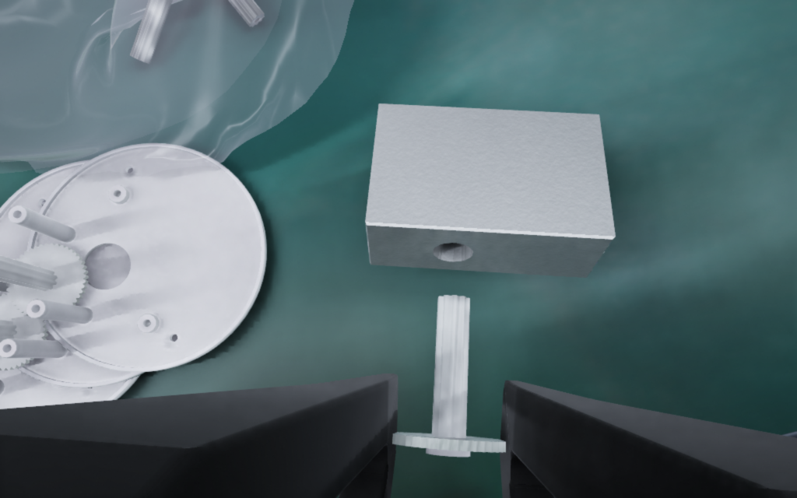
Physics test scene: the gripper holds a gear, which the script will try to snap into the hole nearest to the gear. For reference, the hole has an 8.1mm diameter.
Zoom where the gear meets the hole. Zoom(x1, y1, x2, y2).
zoom(340, 168, 670, 498)
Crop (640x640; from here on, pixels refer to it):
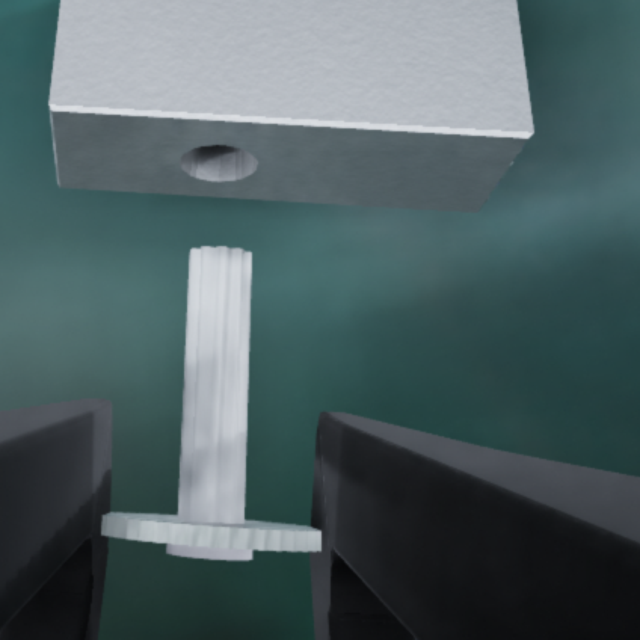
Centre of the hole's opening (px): (218, 163)
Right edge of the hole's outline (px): (257, 165)
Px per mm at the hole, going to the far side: 4.5
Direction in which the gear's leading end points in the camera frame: [0.06, -0.96, 0.28]
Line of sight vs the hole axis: 62°
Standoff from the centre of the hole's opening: 12.0 mm
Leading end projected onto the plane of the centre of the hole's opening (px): (223, 143)
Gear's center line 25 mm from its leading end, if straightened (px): (214, 524)

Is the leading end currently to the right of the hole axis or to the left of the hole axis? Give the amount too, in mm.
Right, 0.4 mm

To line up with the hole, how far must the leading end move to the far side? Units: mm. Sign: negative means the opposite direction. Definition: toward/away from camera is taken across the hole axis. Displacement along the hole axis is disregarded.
+4.5

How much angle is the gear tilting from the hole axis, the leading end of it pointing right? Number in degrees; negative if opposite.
+1

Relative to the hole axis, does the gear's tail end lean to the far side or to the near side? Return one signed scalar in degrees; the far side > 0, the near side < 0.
+12

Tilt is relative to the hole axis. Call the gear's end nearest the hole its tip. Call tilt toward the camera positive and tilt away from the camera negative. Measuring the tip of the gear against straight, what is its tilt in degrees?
+12°
